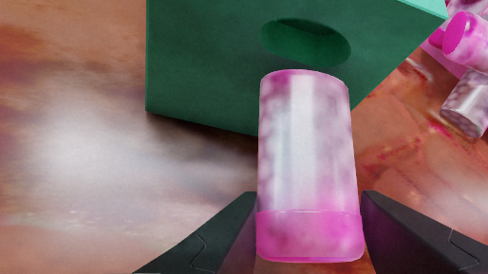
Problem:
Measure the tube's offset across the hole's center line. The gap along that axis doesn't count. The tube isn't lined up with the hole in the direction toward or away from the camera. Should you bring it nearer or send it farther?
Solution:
Nearer

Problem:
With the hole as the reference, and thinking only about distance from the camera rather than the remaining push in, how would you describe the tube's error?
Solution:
Further from the camera than the target

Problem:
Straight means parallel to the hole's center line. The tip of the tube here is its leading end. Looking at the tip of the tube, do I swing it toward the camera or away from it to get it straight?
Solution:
Away

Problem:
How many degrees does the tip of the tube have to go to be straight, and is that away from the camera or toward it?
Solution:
7°, away from the camera

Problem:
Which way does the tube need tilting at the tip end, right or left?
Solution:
Right

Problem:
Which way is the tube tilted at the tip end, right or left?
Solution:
Left

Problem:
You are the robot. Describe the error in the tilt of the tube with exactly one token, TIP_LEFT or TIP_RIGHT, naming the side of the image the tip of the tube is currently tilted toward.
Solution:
TIP_LEFT
